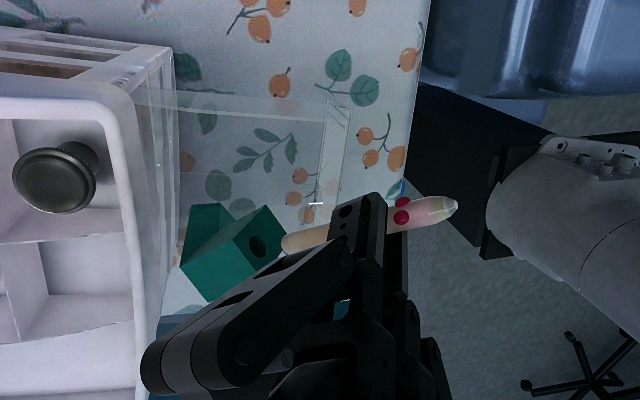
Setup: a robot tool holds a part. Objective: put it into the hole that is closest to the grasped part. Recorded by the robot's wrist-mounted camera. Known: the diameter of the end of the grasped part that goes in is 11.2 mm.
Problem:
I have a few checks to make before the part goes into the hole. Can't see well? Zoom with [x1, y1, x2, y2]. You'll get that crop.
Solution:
[210, 180, 340, 310]
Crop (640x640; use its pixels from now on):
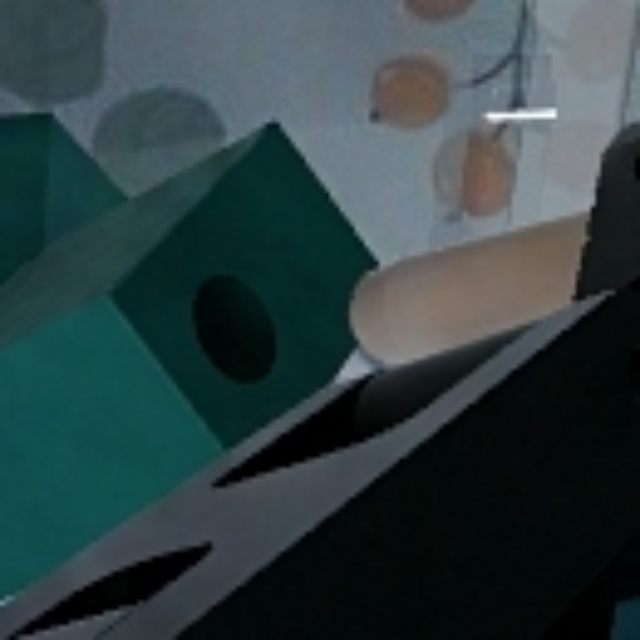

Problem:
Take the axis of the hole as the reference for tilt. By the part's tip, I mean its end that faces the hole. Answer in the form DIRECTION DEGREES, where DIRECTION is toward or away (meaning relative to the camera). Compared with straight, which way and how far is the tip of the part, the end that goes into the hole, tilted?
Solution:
away 7

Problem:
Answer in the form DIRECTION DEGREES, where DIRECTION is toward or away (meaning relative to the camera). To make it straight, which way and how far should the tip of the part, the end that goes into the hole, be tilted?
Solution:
toward 7
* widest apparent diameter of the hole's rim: 114 px
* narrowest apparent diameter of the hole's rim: 74 px
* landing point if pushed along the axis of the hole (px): x=265, y=367
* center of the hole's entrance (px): x=235, y=328

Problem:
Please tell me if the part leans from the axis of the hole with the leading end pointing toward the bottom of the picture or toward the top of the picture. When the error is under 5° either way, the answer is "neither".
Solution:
up

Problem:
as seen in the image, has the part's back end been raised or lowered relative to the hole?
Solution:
it's been lowered.

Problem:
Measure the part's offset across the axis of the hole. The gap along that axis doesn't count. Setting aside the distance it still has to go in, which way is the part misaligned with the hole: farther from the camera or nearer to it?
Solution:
Farther

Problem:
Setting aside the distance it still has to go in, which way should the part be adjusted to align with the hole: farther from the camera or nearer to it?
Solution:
Nearer
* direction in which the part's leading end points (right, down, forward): [-0.77, 0.24, 0.59]
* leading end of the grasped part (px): x=364, y=320
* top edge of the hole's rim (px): x=211, y=276
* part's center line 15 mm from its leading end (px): x=470, y=295

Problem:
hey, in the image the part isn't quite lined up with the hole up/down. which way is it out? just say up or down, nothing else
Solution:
down
